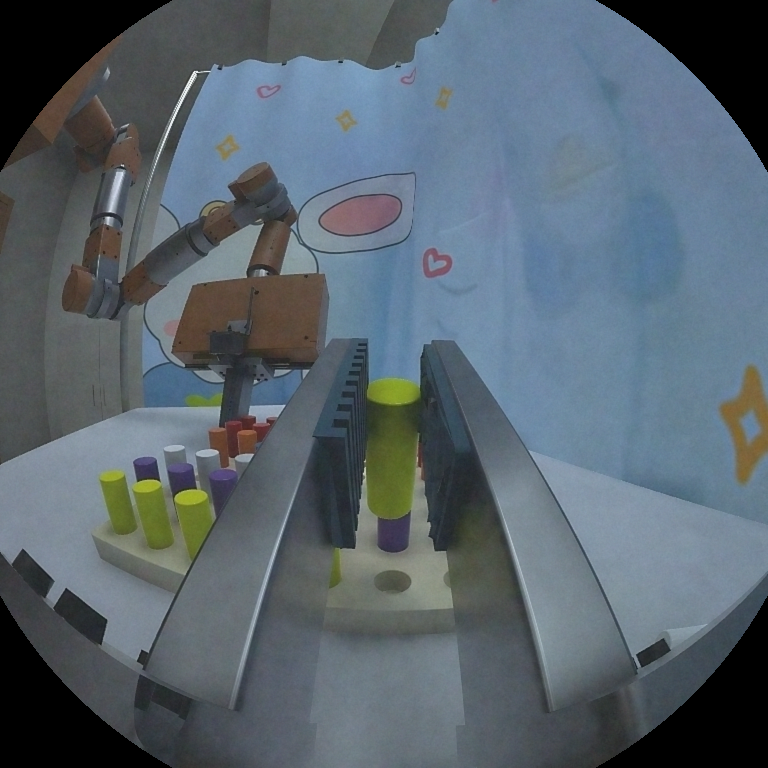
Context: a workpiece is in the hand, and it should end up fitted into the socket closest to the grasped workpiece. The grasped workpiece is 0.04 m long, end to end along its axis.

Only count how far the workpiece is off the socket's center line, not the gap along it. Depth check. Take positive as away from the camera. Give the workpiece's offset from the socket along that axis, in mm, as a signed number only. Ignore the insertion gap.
-3.0
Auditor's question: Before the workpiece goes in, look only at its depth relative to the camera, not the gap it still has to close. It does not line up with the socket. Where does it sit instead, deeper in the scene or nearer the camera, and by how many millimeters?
Nearer the camera, 3.0 mm
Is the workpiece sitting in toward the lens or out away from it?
in
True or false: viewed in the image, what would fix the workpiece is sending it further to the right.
True
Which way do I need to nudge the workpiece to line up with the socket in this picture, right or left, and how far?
Right, 1.8 mm
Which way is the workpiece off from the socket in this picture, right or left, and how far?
Left, 1.8 mm
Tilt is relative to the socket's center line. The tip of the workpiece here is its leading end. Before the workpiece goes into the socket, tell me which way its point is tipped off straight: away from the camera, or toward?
Away
